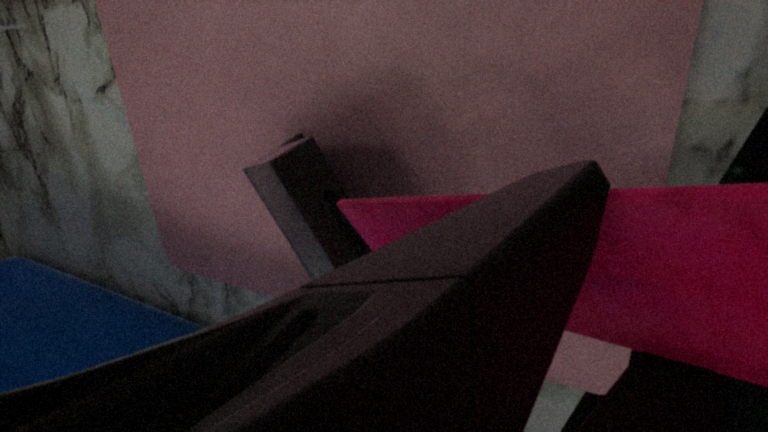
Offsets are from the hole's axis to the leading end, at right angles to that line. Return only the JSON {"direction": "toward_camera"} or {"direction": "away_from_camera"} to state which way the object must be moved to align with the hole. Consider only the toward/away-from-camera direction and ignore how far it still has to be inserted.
{"direction": "away_from_camera"}
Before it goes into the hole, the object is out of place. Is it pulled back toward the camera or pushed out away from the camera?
Pulled back
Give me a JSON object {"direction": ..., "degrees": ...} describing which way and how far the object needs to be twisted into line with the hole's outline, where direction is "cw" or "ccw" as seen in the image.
{"direction": "cw", "degrees": 8}
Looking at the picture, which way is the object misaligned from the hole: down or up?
Down
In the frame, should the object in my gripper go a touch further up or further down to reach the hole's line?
up
